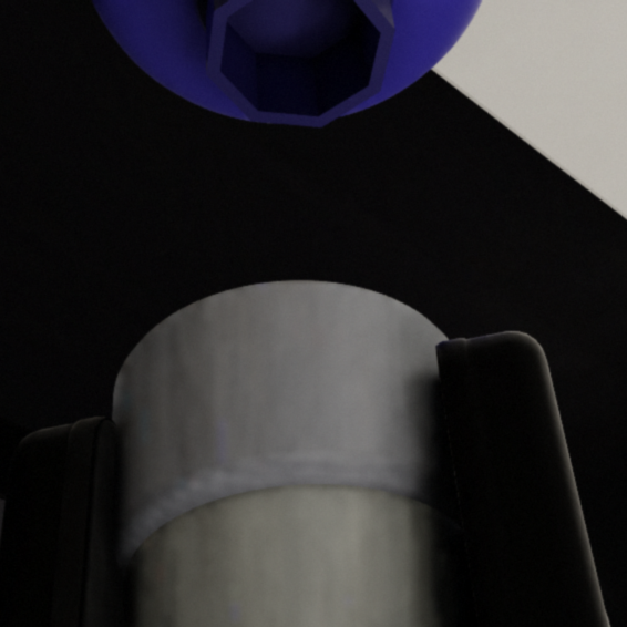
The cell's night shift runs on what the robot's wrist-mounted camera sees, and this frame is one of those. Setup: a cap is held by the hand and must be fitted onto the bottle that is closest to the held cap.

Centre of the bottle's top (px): (299, 51)
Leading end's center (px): (289, 396)
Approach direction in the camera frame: [-0.05, -0.72, 0.70]
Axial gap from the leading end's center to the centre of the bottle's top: 52 mm
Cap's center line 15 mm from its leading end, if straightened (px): (300, 575)
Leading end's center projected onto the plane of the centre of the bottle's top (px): (266, 1)
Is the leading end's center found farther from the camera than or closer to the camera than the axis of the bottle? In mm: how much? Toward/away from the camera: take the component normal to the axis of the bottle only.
Closer, 6 mm
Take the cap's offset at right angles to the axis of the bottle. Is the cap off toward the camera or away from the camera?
toward the camera
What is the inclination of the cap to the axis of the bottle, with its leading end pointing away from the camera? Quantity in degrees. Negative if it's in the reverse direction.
-3
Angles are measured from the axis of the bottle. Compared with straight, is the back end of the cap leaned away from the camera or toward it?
Away from the camera
